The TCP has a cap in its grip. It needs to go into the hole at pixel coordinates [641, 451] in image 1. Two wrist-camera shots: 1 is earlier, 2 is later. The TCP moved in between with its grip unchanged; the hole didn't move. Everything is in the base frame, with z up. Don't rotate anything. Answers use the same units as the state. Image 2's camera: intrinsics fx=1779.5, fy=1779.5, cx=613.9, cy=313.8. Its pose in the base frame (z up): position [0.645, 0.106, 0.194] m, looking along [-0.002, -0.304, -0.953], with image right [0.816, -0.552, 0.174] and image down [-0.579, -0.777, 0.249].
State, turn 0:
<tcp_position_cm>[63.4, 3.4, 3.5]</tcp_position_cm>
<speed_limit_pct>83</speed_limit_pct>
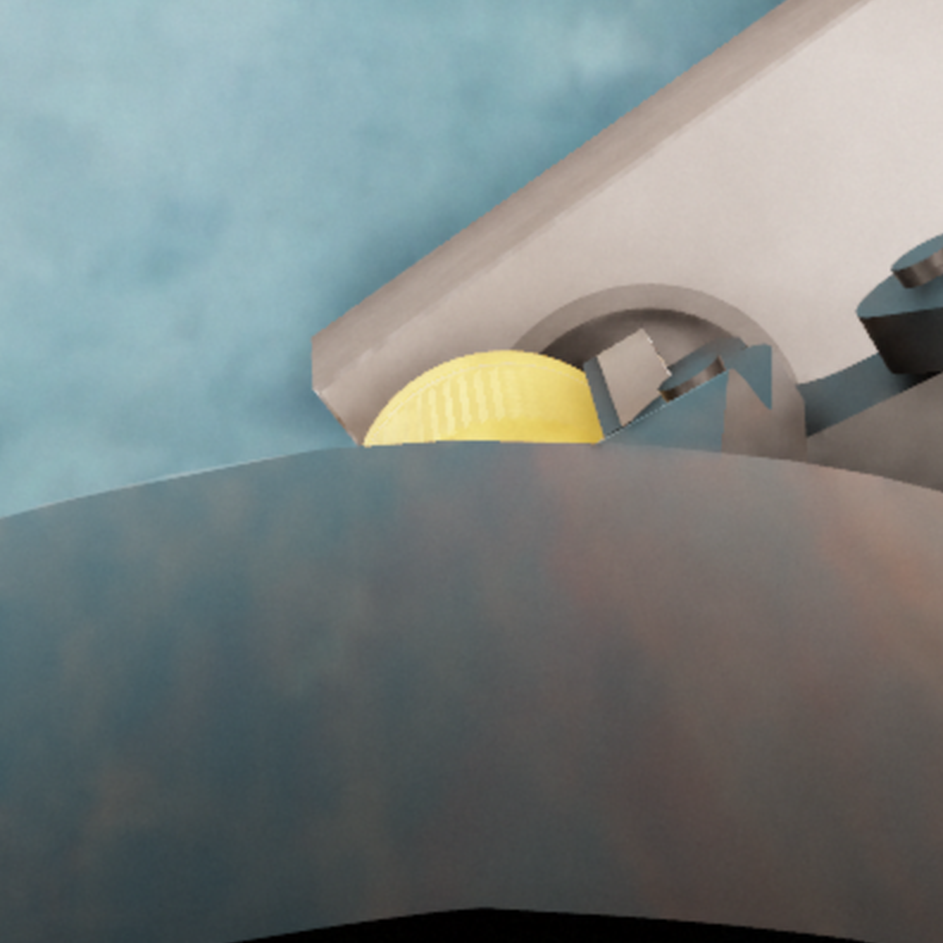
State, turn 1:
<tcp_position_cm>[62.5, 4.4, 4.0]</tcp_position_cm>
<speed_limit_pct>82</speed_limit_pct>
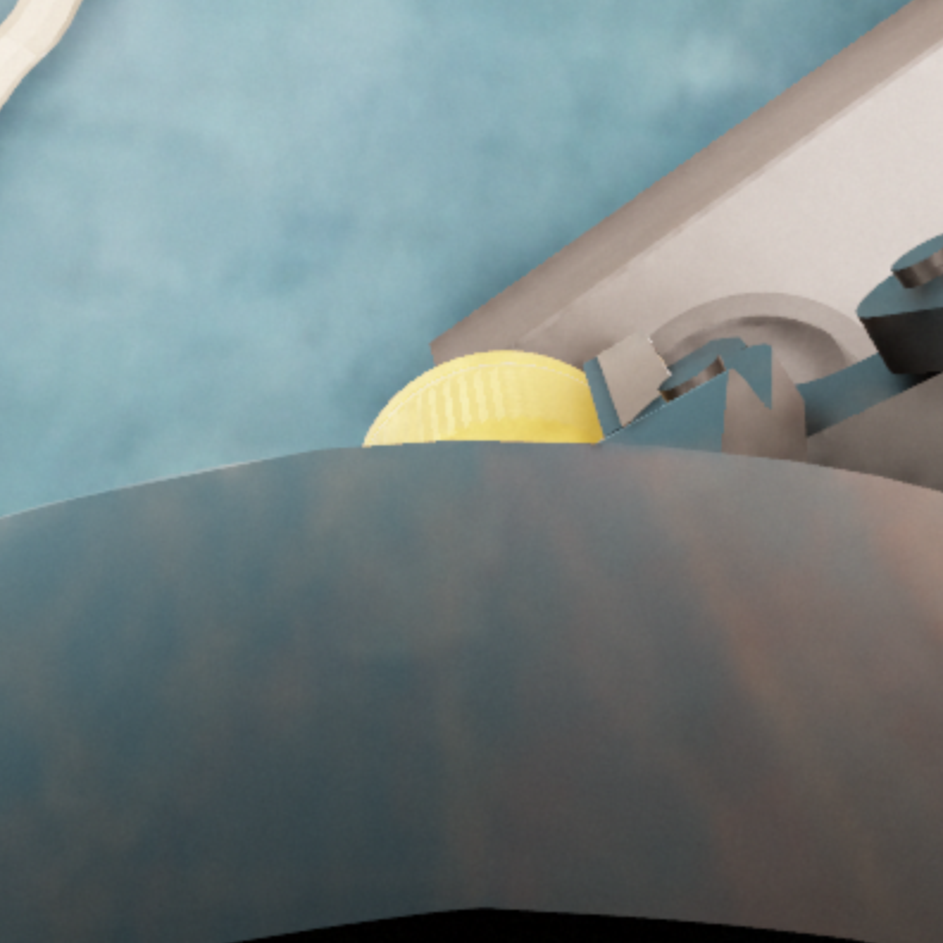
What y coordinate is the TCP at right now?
4.4 cm

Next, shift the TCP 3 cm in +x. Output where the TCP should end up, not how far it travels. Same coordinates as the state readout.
[65.5, 4.4, 4.0]
